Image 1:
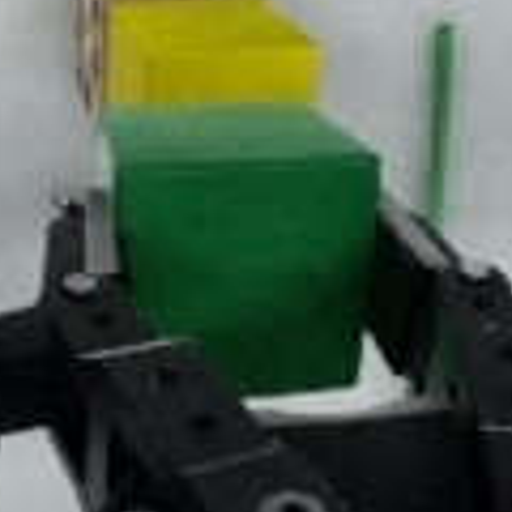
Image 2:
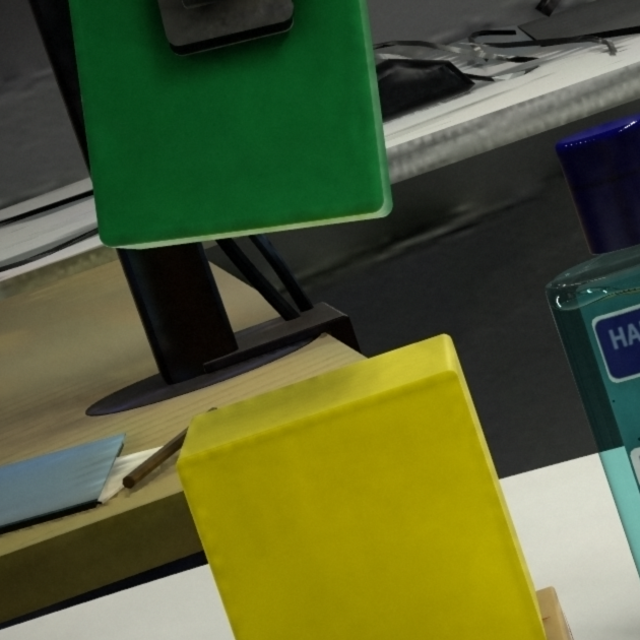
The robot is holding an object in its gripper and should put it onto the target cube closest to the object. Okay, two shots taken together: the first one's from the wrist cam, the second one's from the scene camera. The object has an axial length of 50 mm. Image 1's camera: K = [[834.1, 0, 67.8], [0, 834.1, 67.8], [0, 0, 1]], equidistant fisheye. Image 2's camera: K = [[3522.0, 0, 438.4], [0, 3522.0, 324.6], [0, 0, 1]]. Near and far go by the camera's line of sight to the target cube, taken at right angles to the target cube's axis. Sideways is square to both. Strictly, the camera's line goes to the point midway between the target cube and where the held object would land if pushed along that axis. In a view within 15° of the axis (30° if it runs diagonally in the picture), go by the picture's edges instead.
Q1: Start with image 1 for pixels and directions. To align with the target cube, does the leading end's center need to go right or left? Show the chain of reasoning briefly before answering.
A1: Leading end at [202, 202], target cube at [231, 136]
Gap along the axis ≈ 28.6 mm
Pushed straight on, it lands at [171, 150]
Its miss has a component of 57.2 px left
Scale that way ≈ 3.71 px/mm
Offset = 57.2 / 3.71 = 15.4 mm
Answer: right
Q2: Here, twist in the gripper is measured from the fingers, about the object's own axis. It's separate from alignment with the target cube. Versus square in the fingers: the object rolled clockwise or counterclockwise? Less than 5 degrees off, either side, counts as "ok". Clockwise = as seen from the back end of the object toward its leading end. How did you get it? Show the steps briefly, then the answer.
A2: Across its leading end, its midline runs from [100, 206] to [300, 197]
Square in the fingers, that would run from [100, 204] to [299, 199]
So it's rolled about 1° counterclockwise
Answer: ok
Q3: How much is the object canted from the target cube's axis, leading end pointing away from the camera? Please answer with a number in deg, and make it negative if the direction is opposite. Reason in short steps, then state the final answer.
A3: Leading end at [202, 202]
50 mm back along its center line: [250, 289]
If it were straight, that would be at [276, 329]
The difference has a component of 43.6 px toward the camera
At about 3.88 px/mm, that's 43.6 / 3.88 = 11.2 mm
Its back end leans asin(11.2 / 50) = 13° that way, so its leading end points away from the camera
Answer: 13
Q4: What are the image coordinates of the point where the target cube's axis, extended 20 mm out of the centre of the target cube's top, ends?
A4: [256, 170]
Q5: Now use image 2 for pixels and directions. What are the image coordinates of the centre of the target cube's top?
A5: [316, 393]
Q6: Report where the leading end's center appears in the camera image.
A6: [252, 232]
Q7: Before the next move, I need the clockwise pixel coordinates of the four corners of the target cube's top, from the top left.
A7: [187, 417], [450, 330], [456, 368], [171, 462]
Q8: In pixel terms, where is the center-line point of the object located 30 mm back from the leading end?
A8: [231, 64]
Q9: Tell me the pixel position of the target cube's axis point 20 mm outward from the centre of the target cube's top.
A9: [279, 285]
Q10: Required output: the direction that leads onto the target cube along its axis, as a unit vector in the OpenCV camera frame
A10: [0.32, 0.94, 0.13]
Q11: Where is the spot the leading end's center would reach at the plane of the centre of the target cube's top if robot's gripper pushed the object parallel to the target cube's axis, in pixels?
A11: [304, 384]
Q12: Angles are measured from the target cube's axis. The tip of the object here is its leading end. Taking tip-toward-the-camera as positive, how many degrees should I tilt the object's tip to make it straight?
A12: -6 degrees
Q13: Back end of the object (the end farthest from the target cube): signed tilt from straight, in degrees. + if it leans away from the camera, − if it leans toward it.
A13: 6°
